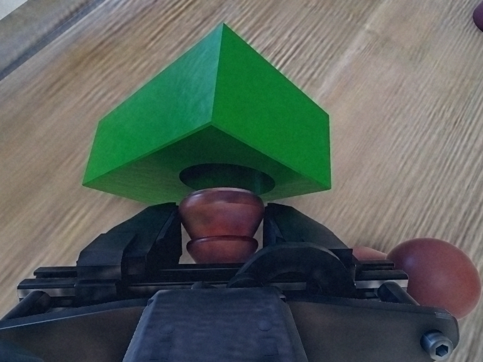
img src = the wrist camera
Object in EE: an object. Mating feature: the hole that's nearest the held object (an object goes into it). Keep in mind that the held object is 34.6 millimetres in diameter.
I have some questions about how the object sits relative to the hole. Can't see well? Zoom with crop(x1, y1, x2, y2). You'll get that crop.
crop(130, 100, 340, 310)
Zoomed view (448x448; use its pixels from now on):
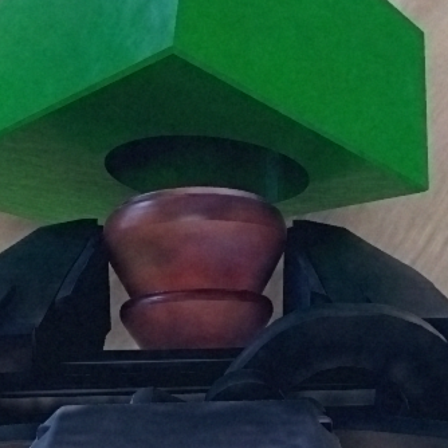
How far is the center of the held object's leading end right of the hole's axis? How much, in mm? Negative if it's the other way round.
-1.7
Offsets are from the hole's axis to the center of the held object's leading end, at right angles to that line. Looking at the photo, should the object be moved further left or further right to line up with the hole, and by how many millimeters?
Further right, 1.7 mm
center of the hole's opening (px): (207, 176)
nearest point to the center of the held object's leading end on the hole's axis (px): (205, 199)
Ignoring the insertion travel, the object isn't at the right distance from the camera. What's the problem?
It's too far from the camera.
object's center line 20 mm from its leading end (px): (197, 316)
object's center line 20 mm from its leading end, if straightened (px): (184, 316)
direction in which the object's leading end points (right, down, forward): [-0.04, -0.94, 0.33]
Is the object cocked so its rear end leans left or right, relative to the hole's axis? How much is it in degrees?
right, 7°
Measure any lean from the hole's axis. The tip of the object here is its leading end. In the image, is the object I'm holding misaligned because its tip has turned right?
No
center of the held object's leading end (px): (195, 210)
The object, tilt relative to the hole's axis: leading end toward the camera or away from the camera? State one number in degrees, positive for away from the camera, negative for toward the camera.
0
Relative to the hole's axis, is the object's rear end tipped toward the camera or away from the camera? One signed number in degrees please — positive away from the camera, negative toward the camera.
0
